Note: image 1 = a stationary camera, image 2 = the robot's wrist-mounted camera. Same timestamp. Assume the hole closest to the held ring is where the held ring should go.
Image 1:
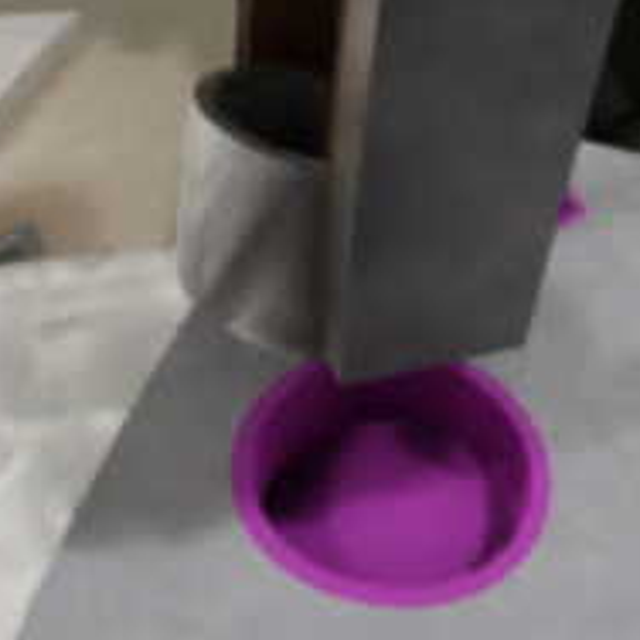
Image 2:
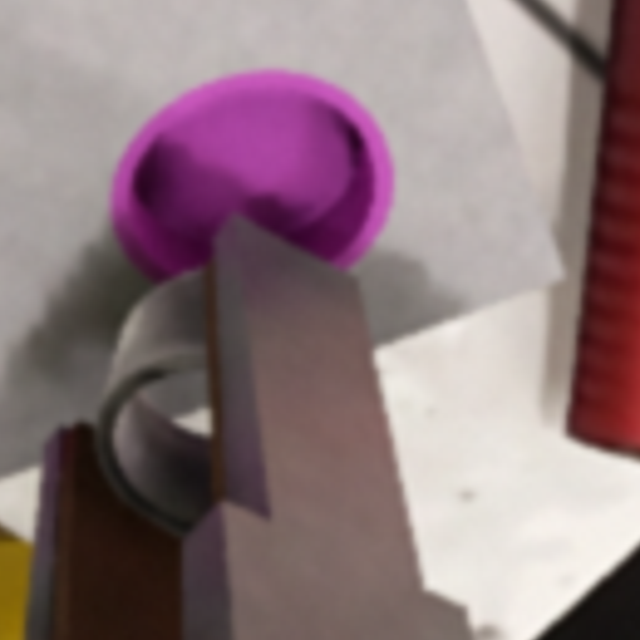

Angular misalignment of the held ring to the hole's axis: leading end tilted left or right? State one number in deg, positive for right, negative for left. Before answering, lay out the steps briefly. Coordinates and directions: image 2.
Leading end at (230, 359)
10 mm back along its center line: (218, 410)
If it were straight, that would be at (238, 414)
The difference has a component of 18.5 px left
At about 9.17 px/mm, that's 18.5 / 9.17 = 2.0 mm
Its rear end leans asin(2.0 / 10) = 12° that way, so its leading end points right
Final answer: 12
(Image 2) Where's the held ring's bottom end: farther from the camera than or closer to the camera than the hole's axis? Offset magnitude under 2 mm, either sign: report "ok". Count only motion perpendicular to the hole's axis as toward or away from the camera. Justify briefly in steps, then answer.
Image 2: leading end at (230, 359), hole at (251, 192)
Image 1: leading end at (303, 282), hole at (397, 459)
Let g be the gap along the axis, d the offset away from image 2's camera, and s the offset to the right in image 2
s ≈ -5.1 mm
In image 2 it looks 18.5 mm out along the axis: 0.54 g + 0.84 d + 0.02 s = 18.5
In image 1 it looks -11.2 mm across the axis (right is positive): -0.93 d - 0.36 s = -11.2
Solving: g = 12.6 mm, d = 14.0 mm
Final answer: farther
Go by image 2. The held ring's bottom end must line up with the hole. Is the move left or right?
right
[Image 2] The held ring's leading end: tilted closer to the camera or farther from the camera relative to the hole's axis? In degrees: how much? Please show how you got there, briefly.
Leading end at (230, 359)
10 mm back along its center line: (218, 410)
If it were straight, that would be at (238, 414)
The difference has a component of 6.1 px closer to the camera
At about 7.01 px/mm, that's 6.1 / 7.01 = 0.9 mm
Its rear end leans asin(0.9 / 10) = 5° that way, so its leading end points farther from the camera
Final answer: 5° farther
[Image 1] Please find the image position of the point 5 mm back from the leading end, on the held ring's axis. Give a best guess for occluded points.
(314, 237)
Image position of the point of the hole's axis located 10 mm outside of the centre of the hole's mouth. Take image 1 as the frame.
(405, 387)
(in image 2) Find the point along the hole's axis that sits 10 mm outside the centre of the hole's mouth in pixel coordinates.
(259, 240)
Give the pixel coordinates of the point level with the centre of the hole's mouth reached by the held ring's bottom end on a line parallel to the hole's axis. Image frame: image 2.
(222, 296)
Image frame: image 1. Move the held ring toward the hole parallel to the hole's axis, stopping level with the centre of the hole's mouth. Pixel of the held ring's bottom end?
(301, 375)
